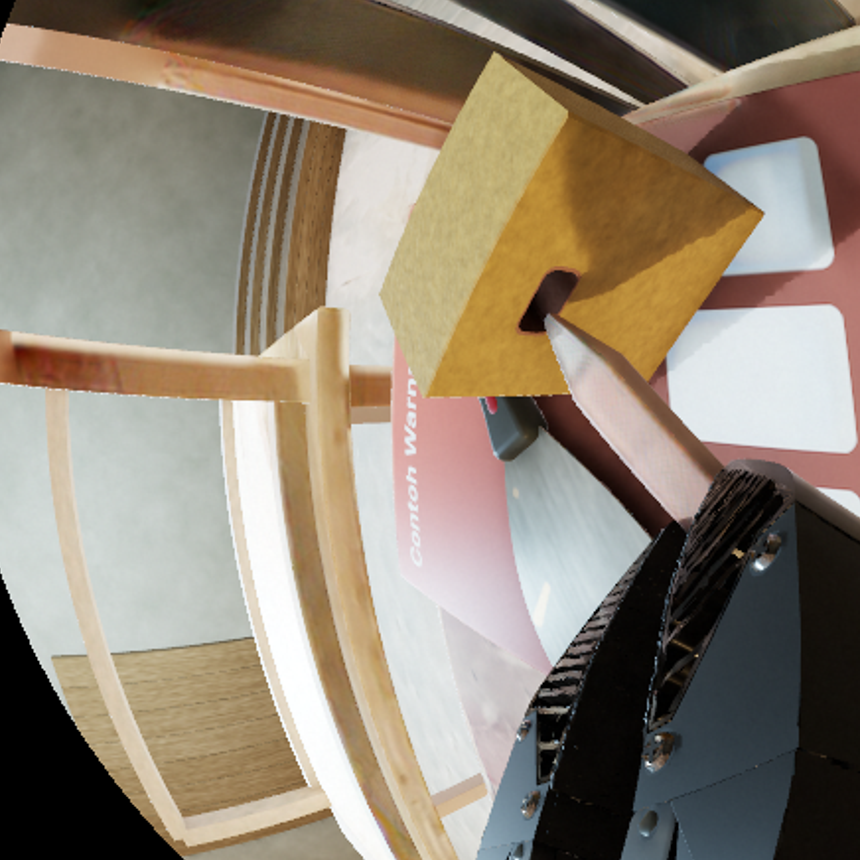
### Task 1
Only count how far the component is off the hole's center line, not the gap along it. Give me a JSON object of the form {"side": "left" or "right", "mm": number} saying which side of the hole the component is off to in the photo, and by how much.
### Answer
{"side": "left", "mm": 2.2}
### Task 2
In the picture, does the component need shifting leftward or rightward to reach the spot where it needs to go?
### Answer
It needs shifting rightward.
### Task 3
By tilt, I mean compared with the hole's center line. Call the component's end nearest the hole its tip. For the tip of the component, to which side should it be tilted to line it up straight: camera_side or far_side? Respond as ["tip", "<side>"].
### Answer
["tip", "far_side"]
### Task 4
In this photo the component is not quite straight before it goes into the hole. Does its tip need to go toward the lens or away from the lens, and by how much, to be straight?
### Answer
Away from the lens, 9°
